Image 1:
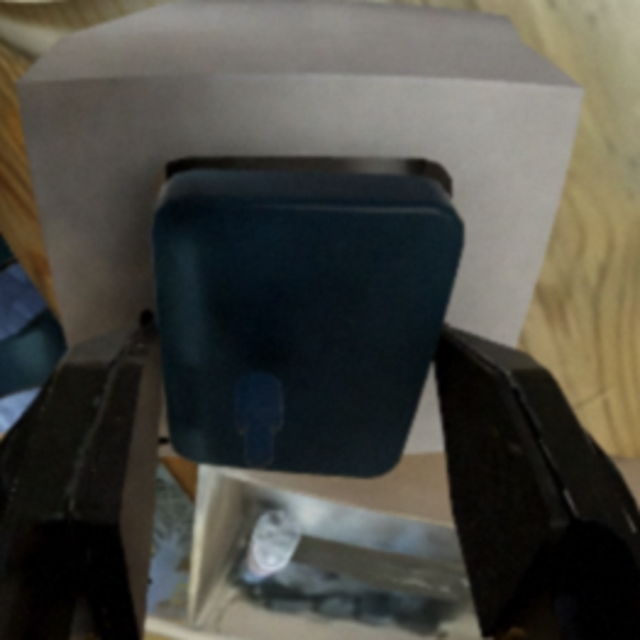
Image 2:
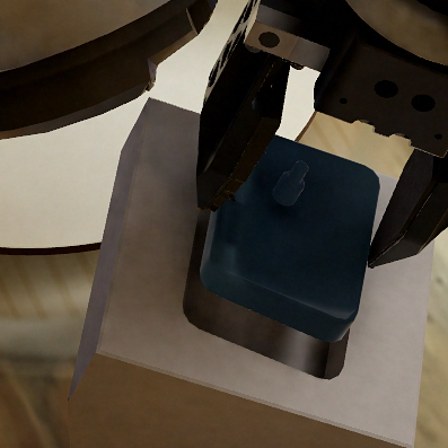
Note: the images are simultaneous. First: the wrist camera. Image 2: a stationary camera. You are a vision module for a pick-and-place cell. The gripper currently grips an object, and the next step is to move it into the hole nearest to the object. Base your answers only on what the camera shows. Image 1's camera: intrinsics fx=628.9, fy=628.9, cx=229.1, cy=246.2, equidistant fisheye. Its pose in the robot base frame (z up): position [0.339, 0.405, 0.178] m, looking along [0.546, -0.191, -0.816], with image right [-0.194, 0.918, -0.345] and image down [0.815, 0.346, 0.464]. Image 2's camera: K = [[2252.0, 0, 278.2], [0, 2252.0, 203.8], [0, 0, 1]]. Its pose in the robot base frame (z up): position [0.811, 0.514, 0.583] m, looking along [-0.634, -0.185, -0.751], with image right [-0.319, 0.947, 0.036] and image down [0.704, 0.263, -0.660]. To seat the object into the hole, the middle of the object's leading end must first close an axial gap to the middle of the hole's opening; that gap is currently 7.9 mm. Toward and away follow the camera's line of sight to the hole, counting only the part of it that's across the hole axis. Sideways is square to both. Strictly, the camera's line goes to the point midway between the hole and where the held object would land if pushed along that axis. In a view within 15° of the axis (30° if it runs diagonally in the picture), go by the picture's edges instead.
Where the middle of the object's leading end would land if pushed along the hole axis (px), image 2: (275, 257)
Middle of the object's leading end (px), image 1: (297, 327)
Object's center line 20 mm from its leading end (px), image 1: (304, 407)

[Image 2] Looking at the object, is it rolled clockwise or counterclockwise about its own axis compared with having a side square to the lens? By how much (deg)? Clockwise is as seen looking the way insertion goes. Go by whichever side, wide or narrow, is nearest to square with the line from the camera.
Counterclockwise, 17°

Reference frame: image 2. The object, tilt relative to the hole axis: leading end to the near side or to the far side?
Near side
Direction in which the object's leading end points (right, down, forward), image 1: [0.03, -0.51, 0.86]

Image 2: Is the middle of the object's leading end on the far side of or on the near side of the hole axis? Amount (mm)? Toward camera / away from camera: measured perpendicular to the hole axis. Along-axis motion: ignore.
Far side, 2.8 mm
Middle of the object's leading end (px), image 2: (284, 243)

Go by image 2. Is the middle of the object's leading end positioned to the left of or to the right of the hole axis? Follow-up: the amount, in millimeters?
Left, 2.0 mm

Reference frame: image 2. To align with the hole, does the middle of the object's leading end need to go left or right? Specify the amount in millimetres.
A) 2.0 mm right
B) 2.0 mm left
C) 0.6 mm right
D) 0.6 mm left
A
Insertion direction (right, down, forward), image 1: [0.03, -0.55, 0.83]
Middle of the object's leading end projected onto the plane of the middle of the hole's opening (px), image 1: (294, 299)
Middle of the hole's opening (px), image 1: (298, 313)

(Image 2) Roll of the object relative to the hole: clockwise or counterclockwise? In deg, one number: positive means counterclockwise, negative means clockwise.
-1
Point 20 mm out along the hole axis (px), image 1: (306, 389)
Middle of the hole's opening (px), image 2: (277, 267)
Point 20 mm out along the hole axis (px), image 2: (301, 231)

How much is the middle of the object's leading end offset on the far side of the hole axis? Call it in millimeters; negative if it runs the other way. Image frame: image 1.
-3.4

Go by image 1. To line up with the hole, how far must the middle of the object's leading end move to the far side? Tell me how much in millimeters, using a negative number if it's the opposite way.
3.4
